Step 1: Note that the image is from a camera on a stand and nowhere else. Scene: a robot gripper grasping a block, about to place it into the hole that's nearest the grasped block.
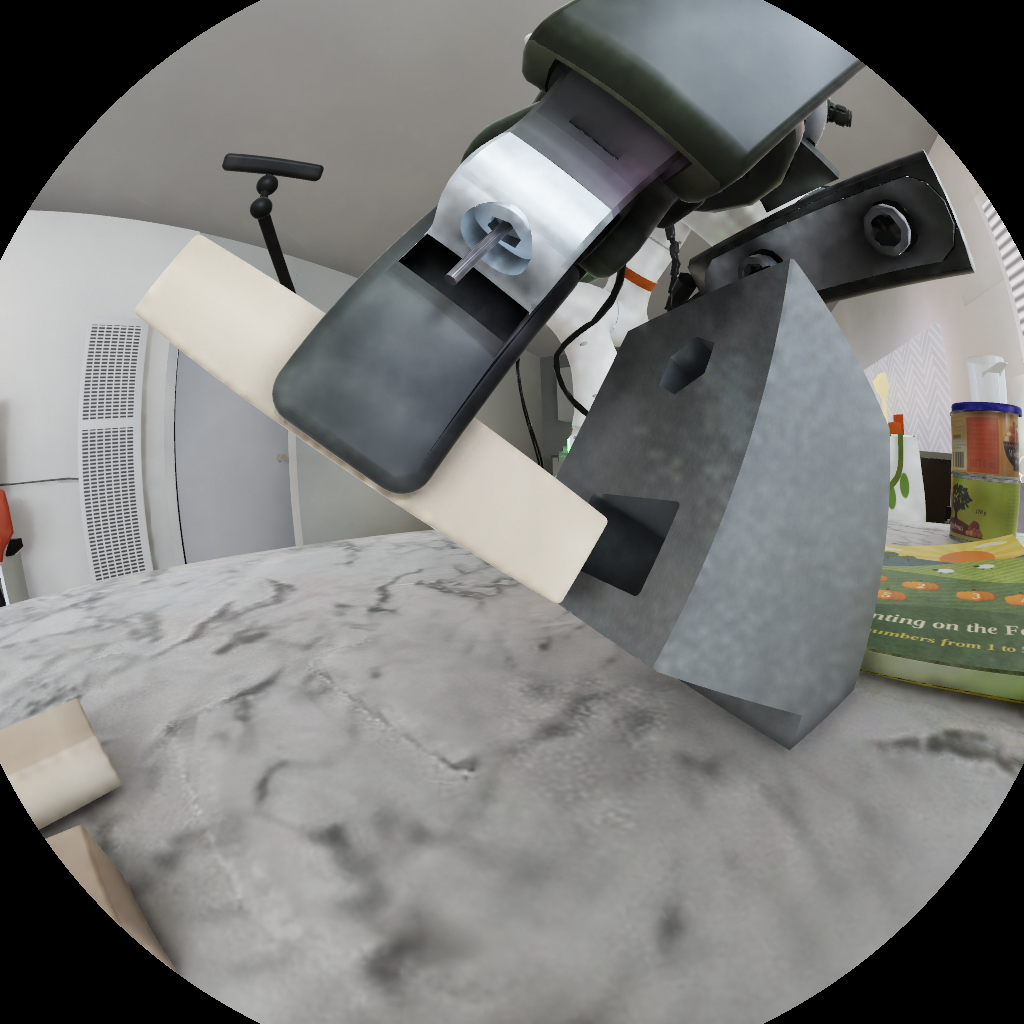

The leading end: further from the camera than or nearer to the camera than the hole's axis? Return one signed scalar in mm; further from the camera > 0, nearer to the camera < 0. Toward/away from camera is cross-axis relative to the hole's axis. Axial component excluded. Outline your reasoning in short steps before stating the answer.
Leading end at (549, 550), hole at (612, 536)
Gap along the axis ≈ 7.6 mm
Pushed straight in, it lands at (583, 567)
Its miss has a component of 10.1 px further from the camera
Scale that way ≈ 3.07 px/mm
Offset = 10.1 / 3.07 = 3.3 mm
Final answer: 3.3
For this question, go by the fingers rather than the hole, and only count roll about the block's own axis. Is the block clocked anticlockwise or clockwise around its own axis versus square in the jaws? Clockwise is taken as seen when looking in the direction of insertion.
anticlockwise
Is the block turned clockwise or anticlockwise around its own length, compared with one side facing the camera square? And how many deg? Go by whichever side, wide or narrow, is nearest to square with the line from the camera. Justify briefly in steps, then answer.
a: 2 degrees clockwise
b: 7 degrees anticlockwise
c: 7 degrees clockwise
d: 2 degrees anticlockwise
Across its leading end, its midline runs from (527, 586) to (570, 515)
Square to the camera, that would run from (525, 585) to (573, 515)
So it's rolled about 7° anticlockwise
Final answer: b
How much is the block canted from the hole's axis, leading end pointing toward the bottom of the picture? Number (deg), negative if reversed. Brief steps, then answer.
Leading end at (549, 550)
50 mm back along its center line: (296, 376)
If it were straight, that would be at (278, 405)
The difference has a component of 33.8 px toward the top of the picture
At about 6.65 px/mm, that's 33.8 / 6.65 = 5.1 mm
Its rear end leans asin(5.1 / 50) = 6° that way, so its leading end points toward the bottom of the picture
Final answer: 6
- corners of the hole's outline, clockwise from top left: (593, 492), (681, 501), (637, 597), (559, 560)
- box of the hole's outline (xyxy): [559, 492, 681, 597]
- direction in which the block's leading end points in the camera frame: [0.78, 0.54, 0.32]
